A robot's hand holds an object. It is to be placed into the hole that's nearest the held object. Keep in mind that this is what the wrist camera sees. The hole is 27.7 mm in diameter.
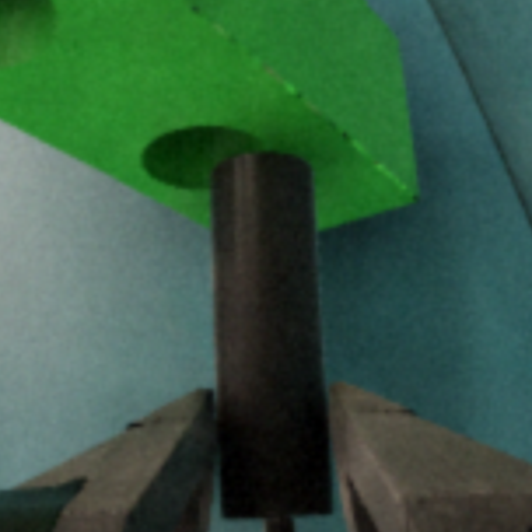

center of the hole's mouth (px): (205, 159)
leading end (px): (261, 171)
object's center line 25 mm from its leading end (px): (266, 284)
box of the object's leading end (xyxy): [209, 149, 313, 191]
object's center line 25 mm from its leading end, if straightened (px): (266, 280)
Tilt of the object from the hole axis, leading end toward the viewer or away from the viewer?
toward
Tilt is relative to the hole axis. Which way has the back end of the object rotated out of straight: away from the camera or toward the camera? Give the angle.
Away from the camera, 5°
